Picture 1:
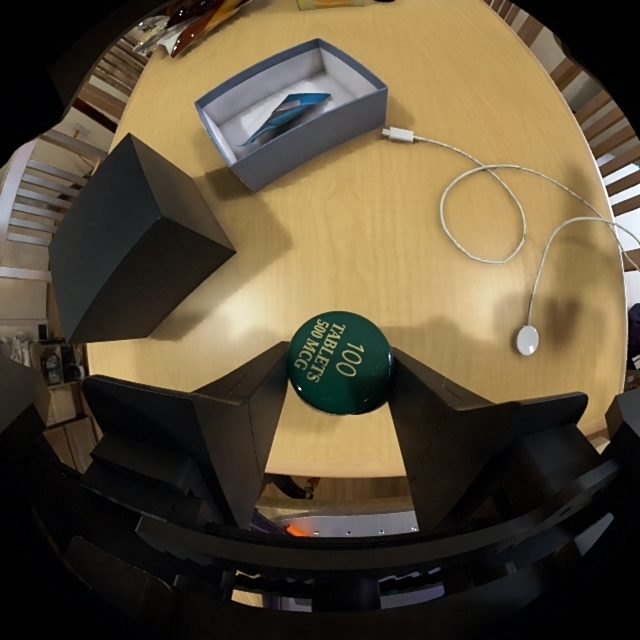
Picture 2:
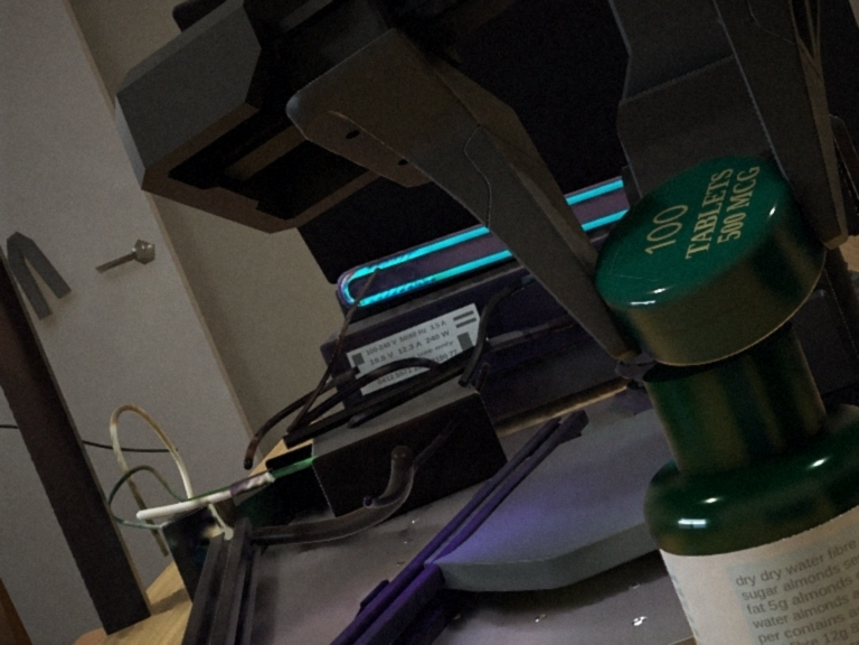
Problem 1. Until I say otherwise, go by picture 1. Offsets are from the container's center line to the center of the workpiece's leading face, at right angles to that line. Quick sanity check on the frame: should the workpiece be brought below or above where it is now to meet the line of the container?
Below
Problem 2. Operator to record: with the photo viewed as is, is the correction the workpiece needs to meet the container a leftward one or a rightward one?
Rightward
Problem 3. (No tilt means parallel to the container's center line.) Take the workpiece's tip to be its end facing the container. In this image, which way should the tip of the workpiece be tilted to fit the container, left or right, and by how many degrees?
Right, 10 degrees
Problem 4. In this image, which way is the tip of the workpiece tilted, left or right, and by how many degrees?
Left, 10 degrees
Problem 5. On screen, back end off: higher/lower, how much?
Higher, 24°
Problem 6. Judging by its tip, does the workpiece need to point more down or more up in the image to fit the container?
up
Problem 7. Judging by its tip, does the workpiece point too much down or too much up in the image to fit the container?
down
